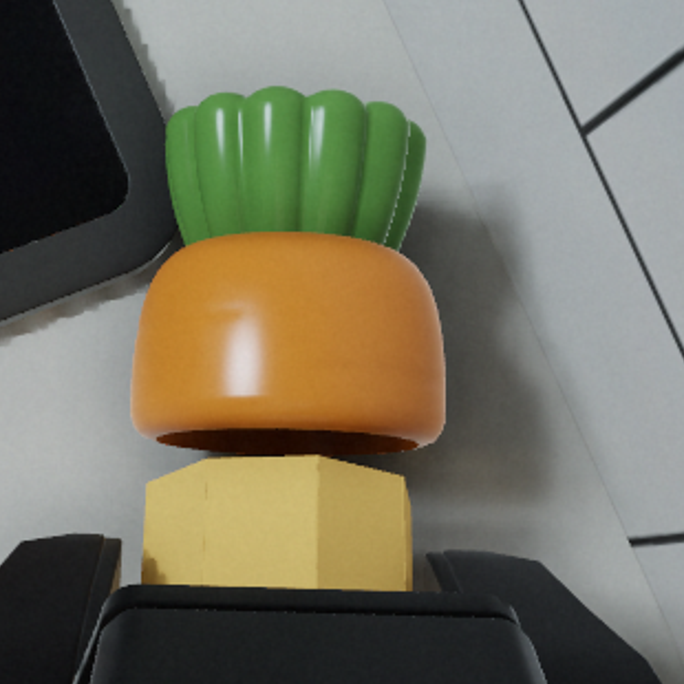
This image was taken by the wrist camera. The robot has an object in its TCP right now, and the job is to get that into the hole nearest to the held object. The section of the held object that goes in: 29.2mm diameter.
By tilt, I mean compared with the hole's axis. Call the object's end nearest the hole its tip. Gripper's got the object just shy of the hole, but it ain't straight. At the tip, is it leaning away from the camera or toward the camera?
Away

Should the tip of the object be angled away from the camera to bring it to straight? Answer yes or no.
no

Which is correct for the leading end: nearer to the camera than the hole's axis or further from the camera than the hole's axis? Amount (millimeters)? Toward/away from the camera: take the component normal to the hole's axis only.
Can't tell exactly from this view: probably between 1.0 mm nearer and 10.0 mm further. I'd look again from closer, or from another side.
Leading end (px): (281,493)
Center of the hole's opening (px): (287,442)
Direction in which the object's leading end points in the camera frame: [0.01, -0.92, 0.40]
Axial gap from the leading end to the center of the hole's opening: 5.9 mm
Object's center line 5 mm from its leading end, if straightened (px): (280,537)
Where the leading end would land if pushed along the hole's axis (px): (283,442)
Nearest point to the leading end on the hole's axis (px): (285,493)
